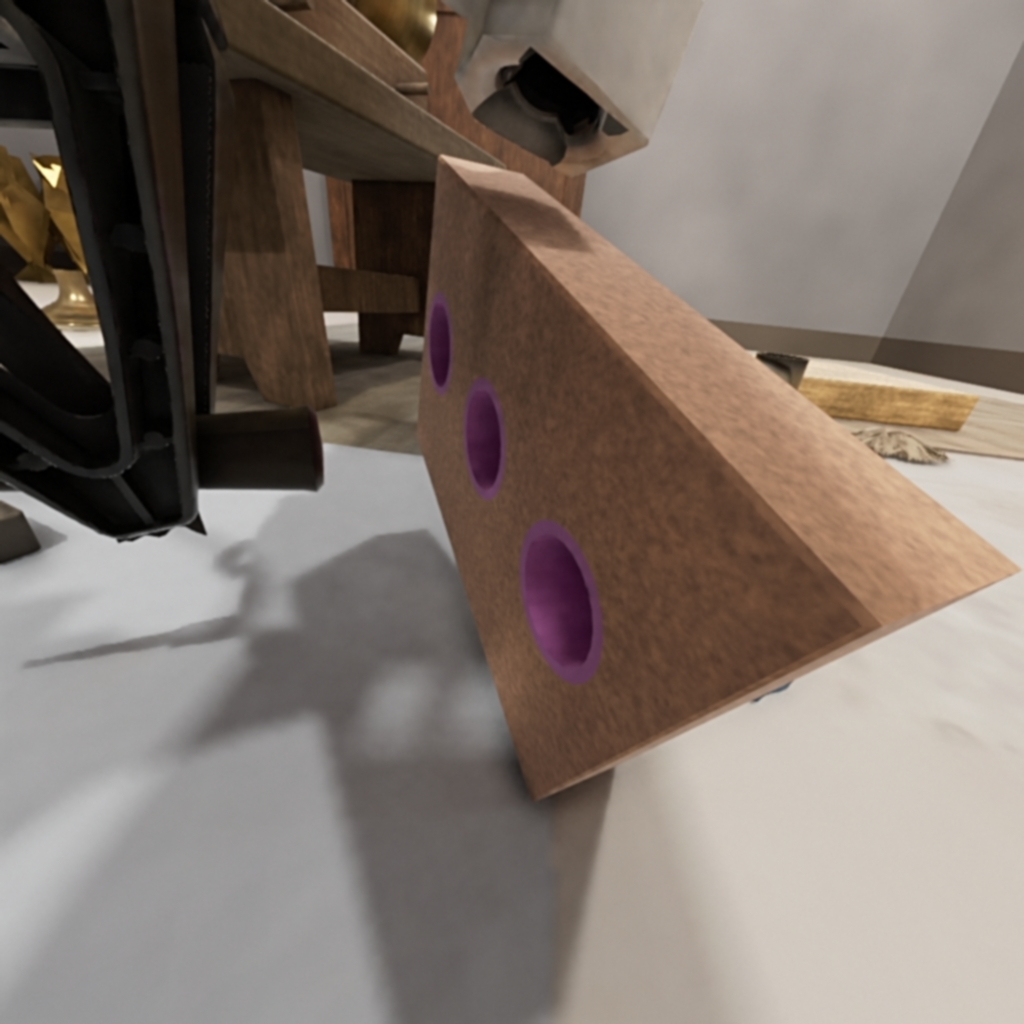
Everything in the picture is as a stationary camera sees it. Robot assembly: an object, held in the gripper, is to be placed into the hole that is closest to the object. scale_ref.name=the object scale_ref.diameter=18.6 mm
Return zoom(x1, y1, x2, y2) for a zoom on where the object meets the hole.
zoom(170, 230, 570, 630)
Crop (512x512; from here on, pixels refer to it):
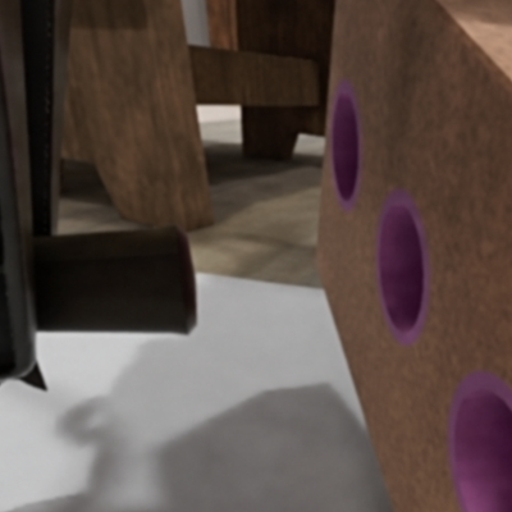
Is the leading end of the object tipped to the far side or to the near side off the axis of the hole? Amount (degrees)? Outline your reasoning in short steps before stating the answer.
Leading end at (196, 280)
20 mm back along its center line: (54, 285)
If it were straight, that would be at (54, 286)
The difference has a component of 0.3 px to the near side
At about 1.68 px/mm, that's 0.3 / 1.68 = 0.2 mm
Its tail end leans asin(0.2 / 20) = 1° that way, so its leading end points to the far side
So: 1° to the far side
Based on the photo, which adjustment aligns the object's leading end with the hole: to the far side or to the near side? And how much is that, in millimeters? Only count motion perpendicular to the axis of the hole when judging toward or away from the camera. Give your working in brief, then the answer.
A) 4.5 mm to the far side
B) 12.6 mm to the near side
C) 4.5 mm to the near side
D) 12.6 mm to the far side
Leading end at (196, 280), hole at (399, 269)
Gap along the axis ≈ 35.0 mm
Pushed straight in, it lands at (391, 271)
Its miss has a component of 7.7 px to the far side
Scale that way ≈ 1.73 px/mm
Offset = 7.7 / 1.73 = 4.5 mm
So: C
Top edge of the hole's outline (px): (395, 203)
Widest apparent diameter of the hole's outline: 131 px
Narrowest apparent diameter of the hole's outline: 44 px
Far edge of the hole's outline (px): (379, 270)
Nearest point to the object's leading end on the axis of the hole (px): (195, 278)
